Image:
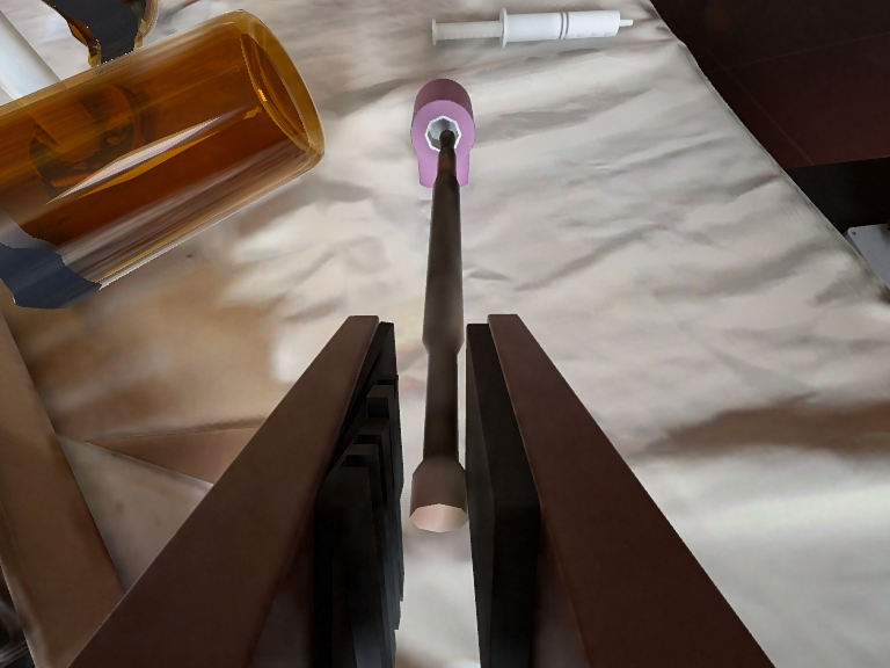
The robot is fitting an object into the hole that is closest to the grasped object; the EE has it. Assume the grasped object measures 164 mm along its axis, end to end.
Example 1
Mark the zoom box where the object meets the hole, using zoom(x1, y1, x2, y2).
zoom(390, 70, 510, 190)
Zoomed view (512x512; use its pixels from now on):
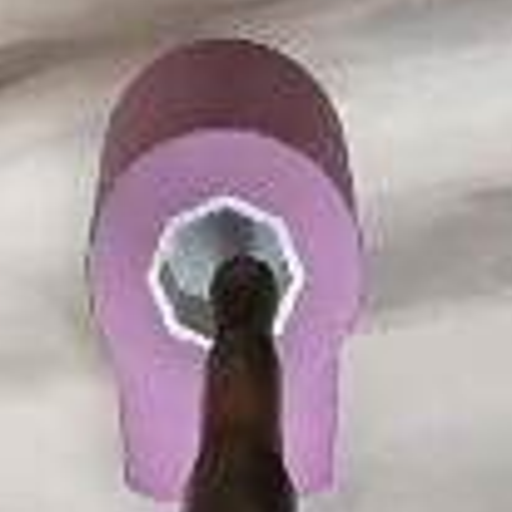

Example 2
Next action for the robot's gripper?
It's lined up and straight, so guide it straight in.

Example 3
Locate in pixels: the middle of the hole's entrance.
(225, 277)

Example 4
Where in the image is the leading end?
(243, 287)

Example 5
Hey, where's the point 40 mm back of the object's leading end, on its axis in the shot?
(240, 455)

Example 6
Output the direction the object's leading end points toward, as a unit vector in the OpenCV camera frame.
[0.01, -0.67, 0.74]

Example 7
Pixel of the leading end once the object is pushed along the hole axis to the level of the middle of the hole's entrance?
(243, 277)
